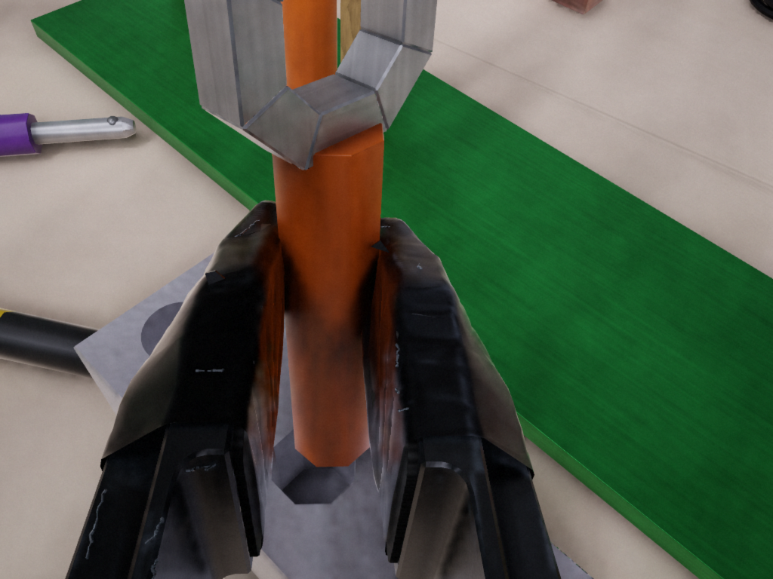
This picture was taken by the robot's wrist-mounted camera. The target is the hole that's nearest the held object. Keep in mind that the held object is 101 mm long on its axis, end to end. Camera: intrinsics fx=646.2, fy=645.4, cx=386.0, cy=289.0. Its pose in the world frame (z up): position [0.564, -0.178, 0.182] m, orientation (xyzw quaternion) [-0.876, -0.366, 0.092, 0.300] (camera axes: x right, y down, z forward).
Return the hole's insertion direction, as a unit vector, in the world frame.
[0.00, 0.00, -1.00]
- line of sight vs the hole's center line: 22 degrees
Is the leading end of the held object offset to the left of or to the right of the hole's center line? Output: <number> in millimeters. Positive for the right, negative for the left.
4.2
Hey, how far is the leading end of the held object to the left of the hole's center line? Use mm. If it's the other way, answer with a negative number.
-4.2
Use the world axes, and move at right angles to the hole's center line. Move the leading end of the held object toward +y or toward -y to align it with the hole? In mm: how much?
4.2 mm -y
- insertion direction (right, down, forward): [-0.06, 0.59, 0.80]
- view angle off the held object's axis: 37 degrees
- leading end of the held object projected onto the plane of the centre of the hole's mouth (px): (333, 454)
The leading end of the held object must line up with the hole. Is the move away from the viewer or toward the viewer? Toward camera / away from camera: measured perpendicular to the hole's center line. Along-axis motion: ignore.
toward
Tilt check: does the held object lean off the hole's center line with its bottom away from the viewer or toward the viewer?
toward
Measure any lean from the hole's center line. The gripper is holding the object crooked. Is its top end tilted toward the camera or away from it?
away
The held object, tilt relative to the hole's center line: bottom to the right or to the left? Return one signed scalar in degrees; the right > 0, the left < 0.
-1
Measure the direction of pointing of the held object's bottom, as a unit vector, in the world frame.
[0.16, -0.15, -0.97]
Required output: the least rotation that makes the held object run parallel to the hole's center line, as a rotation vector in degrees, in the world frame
[9, 9, 0]
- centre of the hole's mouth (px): (314, 462)
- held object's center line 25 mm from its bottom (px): (331, 351)
